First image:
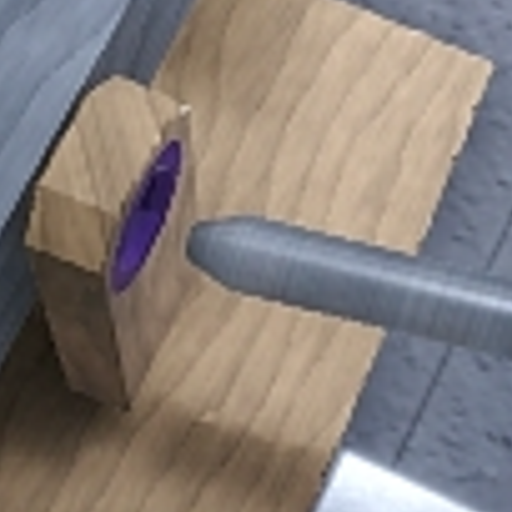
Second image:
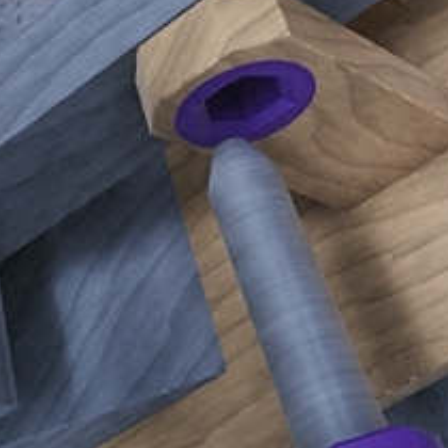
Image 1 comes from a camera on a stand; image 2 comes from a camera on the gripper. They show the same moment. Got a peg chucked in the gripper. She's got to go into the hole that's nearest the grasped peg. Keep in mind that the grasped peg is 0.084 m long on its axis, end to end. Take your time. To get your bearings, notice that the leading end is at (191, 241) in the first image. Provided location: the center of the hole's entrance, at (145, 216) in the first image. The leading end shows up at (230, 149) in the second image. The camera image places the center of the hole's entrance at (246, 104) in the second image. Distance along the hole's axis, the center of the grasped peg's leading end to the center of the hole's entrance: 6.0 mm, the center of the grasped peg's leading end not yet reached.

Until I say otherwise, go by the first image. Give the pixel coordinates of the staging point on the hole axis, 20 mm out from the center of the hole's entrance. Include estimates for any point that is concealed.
(326, 289)

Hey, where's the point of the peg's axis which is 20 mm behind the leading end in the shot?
(385, 288)

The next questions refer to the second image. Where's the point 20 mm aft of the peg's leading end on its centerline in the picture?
(290, 304)

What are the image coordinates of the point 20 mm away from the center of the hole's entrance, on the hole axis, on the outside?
(302, 259)

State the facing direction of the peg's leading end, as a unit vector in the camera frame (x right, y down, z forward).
[-0.34, -0.66, 0.67]

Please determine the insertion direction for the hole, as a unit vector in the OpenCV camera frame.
[-0.33, -0.77, 0.55]

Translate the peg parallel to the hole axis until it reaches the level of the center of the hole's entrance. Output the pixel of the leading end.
(215, 105)

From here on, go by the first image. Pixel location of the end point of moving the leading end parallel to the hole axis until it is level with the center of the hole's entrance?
(135, 218)

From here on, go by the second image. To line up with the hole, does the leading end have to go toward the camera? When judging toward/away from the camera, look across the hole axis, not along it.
no

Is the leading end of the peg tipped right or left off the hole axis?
left

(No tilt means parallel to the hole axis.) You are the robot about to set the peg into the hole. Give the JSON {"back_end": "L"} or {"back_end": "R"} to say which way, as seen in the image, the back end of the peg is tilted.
{"back_end": "R"}

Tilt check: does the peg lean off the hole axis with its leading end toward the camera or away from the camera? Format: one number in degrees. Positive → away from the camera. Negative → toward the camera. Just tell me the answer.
9
